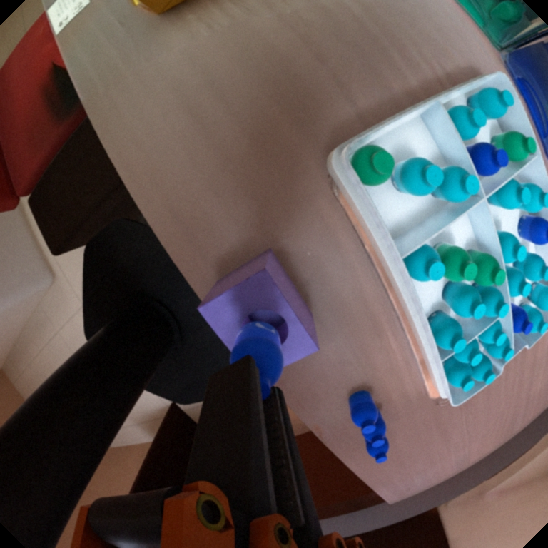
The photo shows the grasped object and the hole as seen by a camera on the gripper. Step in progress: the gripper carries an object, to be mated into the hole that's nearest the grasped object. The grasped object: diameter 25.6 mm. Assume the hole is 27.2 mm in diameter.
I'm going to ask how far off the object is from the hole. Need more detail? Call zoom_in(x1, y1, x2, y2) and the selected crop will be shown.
zoom_in(220, 270, 330, 380)
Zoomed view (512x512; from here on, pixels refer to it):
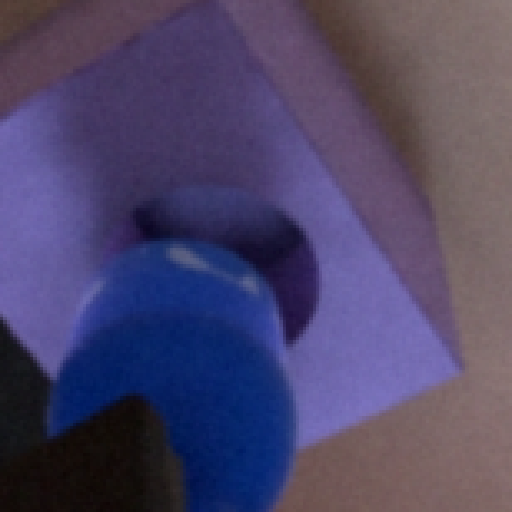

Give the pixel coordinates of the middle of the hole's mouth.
x=210, y=283

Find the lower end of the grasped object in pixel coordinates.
x=179, y=323

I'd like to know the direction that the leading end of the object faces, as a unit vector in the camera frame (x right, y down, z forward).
[-0.02, -0.30, 0.95]

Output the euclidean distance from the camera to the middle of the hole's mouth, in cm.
14.8 cm

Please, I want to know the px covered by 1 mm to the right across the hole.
8.1

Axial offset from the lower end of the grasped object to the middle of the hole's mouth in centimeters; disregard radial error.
0.94 cm

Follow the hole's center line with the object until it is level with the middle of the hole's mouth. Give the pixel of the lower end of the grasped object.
x=186, y=283

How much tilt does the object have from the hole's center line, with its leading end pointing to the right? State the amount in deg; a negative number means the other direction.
-4

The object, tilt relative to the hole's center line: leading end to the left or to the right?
left

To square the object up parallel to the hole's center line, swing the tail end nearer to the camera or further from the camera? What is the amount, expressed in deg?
1° further

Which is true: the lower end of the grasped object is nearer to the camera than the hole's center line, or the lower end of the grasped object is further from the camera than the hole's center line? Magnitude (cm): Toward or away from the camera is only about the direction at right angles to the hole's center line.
0.05 cm further

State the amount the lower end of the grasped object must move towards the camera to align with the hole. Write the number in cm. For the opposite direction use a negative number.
0.05
